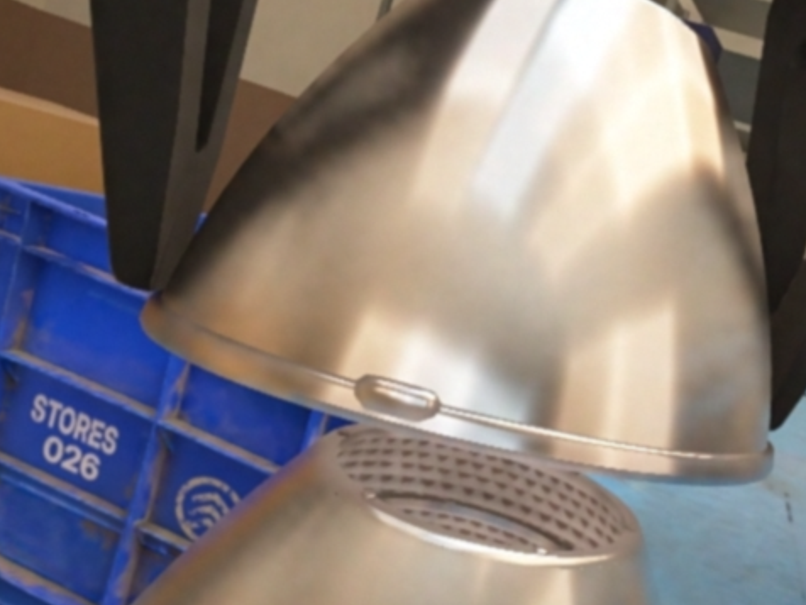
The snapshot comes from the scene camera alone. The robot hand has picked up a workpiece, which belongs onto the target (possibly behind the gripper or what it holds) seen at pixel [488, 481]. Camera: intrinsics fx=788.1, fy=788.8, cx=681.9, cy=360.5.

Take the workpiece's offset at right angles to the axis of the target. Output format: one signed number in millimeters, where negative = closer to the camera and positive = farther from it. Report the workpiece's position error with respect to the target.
19.9

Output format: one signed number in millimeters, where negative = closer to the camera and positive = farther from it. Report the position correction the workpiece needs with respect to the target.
-19.9

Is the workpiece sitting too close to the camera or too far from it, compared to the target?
Too far

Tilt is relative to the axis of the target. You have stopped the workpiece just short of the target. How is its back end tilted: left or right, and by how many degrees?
Left, 3°

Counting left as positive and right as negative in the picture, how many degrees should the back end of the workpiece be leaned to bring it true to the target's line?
-3°

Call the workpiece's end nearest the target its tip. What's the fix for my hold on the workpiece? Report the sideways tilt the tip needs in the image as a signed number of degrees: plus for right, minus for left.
-3°

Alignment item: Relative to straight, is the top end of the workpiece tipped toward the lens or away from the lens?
The top end is tipped 4° away from the lens.

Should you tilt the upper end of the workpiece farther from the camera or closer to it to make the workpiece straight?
closer

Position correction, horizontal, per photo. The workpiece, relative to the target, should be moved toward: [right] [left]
Right

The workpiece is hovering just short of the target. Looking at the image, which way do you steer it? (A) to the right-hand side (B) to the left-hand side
A

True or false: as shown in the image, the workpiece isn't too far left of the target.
False
